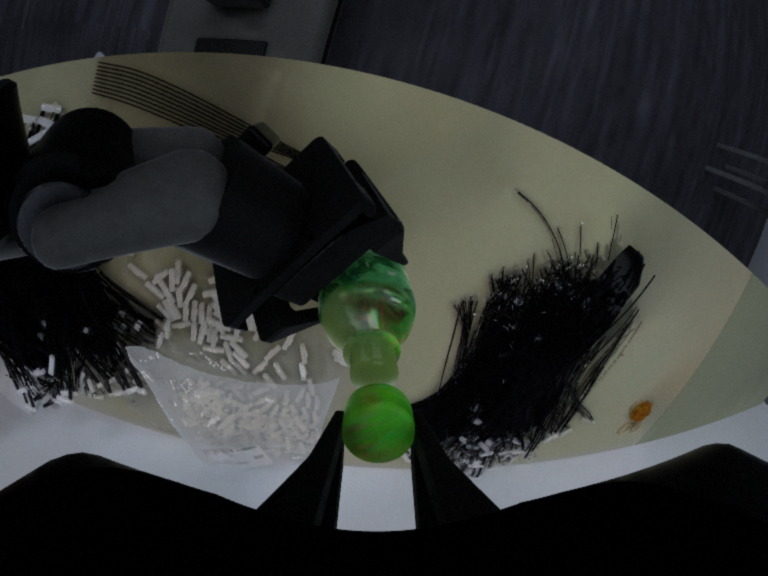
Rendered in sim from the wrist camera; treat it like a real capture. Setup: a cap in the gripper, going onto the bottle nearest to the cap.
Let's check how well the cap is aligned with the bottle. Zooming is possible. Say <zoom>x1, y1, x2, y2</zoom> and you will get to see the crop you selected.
<zoom>300, 360, 460, 520</zoom>
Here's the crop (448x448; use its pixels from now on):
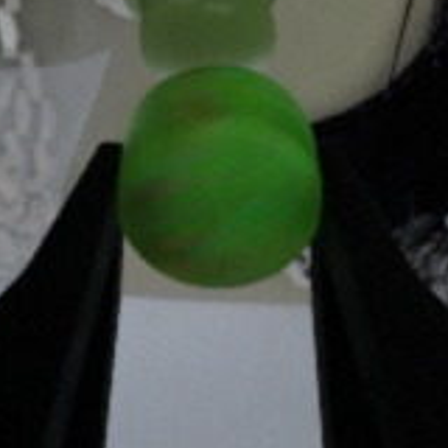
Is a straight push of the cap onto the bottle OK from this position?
Not yet. Swing the cap's back end 2 degrees right and 24 degrees farther from the camera, pivoting on its leading end. Then push it straight on.
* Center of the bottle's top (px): (208, 44)
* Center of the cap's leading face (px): (218, 148)
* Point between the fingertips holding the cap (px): (218, 169)
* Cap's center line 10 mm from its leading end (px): (218, 178)
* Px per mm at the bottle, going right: 5.7
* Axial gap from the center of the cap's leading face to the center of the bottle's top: 23.7 mm
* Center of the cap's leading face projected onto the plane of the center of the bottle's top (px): (207, 45)
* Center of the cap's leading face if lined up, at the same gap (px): (219, 146)
